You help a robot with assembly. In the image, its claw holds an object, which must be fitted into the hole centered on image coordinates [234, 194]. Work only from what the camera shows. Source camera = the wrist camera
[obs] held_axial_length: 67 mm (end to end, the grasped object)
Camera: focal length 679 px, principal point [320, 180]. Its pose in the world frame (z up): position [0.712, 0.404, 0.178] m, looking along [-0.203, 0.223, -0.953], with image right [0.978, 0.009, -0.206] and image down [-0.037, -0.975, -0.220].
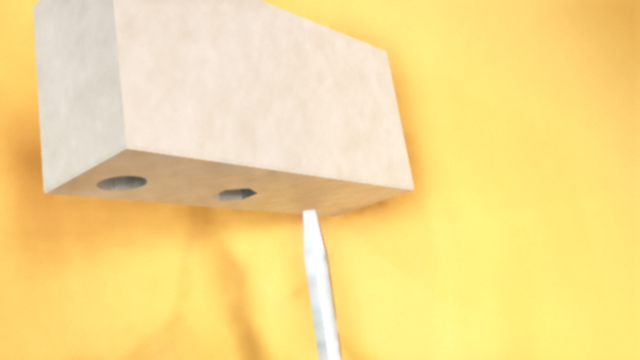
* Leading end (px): [309, 210]
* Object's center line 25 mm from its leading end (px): [330, 353]
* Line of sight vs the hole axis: 75°
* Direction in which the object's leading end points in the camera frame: [-0.14, -0.99, 0.05]
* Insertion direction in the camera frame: [-0.16, -0.95, 0.25]
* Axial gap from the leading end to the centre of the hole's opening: 6 mm
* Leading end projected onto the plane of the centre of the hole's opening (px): [304, 178]
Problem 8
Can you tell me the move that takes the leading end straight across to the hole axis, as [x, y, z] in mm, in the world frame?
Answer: [-13.3, -2.3, -1.0]
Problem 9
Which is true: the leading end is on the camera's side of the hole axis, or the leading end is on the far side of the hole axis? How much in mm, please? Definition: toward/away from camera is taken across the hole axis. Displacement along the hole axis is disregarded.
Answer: Camera's side, 4 mm
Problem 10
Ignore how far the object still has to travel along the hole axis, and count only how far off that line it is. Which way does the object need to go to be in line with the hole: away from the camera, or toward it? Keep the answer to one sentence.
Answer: It needs to go away from the camera.
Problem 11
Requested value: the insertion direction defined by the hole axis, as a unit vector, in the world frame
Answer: [-0.17, 0.99, 0.00]
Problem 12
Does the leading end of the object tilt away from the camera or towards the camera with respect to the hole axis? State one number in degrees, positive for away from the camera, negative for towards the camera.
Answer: -12
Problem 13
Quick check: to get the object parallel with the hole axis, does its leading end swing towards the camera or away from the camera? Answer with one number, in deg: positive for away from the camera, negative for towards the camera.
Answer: 12
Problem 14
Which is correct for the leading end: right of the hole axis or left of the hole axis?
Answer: Right
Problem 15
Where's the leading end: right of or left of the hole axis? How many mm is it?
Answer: Right, 13 mm
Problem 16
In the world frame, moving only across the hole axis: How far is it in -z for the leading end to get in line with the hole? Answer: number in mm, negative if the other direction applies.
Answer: 1
